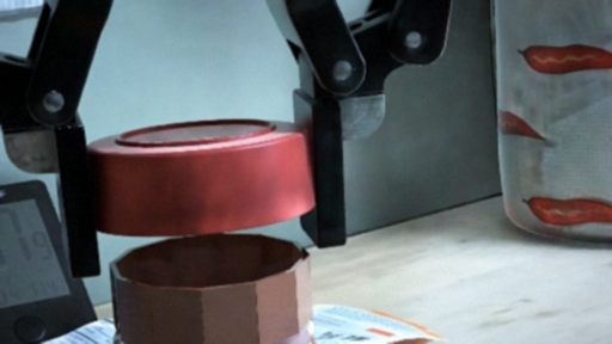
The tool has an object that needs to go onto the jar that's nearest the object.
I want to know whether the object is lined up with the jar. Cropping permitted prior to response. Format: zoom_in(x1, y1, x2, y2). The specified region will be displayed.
zoom_in(50, 0, 380, 330)
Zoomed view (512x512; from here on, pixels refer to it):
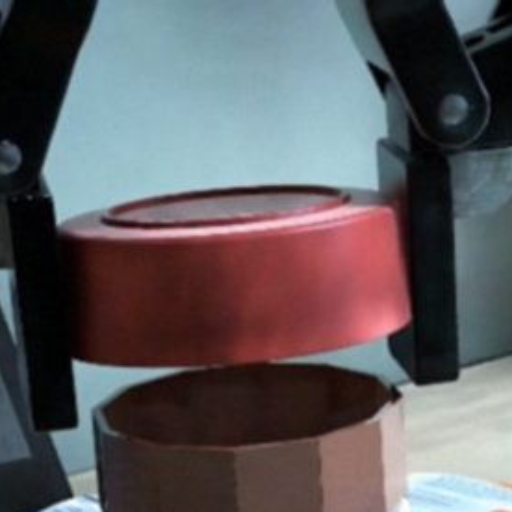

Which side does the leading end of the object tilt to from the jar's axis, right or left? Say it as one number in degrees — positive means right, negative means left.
1

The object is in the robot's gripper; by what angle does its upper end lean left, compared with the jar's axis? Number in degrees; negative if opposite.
1

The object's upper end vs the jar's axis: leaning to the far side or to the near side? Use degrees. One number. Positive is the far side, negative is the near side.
5

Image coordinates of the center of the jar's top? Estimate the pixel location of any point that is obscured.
(246, 401)

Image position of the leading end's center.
(235, 331)

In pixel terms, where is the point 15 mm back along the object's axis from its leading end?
(227, 238)

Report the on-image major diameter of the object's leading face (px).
353

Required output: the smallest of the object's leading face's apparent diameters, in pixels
62

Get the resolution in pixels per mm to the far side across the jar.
1.8

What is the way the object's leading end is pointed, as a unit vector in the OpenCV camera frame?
[0.08, 0.99, 0.15]

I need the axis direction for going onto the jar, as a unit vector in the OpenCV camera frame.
[0.06, 0.97, 0.23]

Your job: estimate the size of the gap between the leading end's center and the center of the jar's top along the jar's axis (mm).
11.7

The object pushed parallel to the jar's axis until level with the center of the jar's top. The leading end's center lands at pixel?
(241, 401)

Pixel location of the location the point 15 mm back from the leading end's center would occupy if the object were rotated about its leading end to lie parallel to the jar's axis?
(228, 239)
